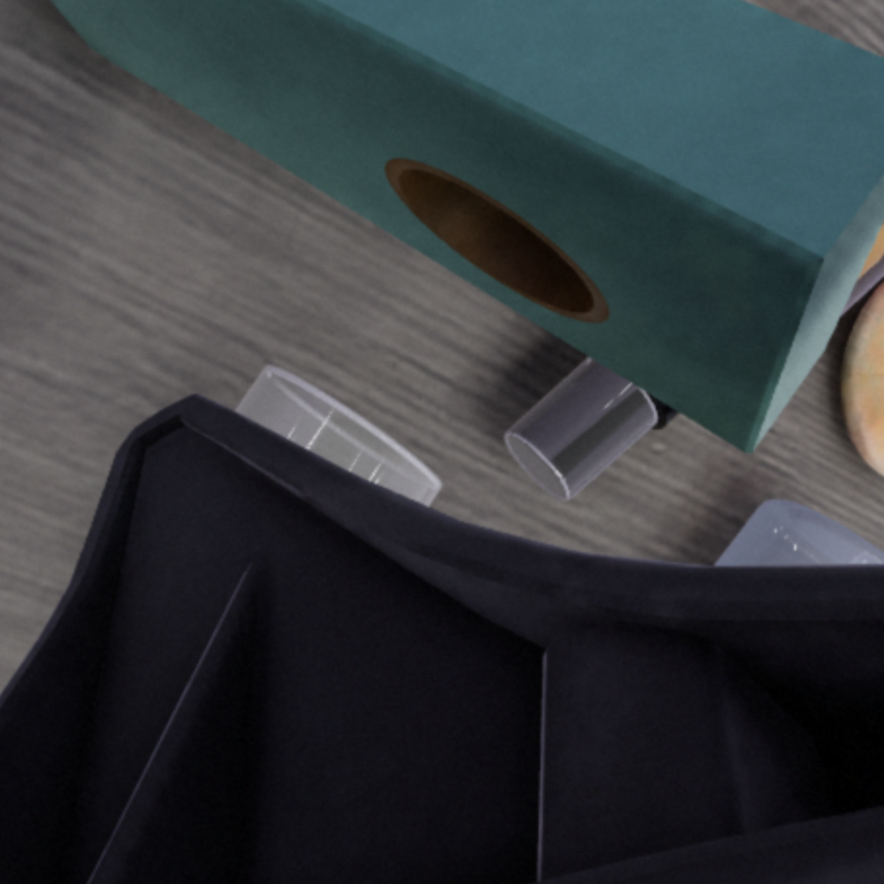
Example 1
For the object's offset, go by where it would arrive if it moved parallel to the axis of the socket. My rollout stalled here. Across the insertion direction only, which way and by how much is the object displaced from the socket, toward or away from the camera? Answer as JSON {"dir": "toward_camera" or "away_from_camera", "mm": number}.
{"dir": "away_from_camera", "mm": 1.7}

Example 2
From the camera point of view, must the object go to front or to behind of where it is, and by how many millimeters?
To front, 1.7 mm

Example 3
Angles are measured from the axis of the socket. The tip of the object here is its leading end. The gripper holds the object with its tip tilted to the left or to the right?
The tip is tilted to the left.

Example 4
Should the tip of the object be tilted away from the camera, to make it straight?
No
